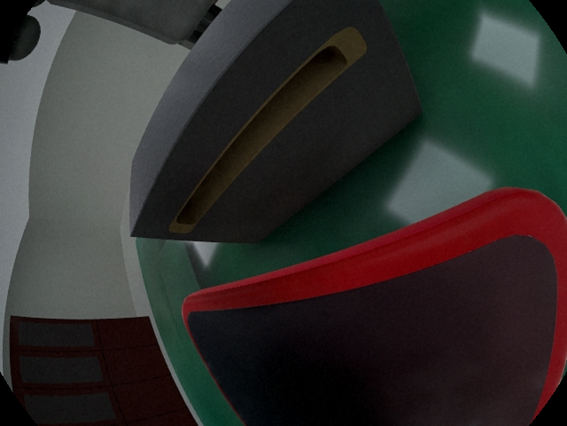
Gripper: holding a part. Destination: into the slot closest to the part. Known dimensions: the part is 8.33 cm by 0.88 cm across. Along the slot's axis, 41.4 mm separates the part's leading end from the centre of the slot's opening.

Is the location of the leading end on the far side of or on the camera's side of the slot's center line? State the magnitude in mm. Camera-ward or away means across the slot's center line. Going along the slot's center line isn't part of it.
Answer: camera's side, 14.8 mm
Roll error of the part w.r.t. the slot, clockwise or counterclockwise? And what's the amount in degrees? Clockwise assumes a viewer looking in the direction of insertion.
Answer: counterclockwise, 2°
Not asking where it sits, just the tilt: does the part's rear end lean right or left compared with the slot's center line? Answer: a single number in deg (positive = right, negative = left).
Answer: 0
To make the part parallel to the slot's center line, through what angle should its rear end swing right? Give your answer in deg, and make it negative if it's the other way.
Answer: 0
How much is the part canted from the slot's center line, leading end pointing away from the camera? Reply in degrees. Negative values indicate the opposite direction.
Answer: -19
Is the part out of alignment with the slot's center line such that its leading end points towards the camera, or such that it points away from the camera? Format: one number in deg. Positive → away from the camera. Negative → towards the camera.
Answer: -19
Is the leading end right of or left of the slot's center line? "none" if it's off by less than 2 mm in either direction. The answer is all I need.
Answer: none
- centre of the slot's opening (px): [240, 153]
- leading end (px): [283, 269]
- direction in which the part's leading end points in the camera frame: [-0.37, -0.92, 0.12]
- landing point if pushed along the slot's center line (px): [227, 117]
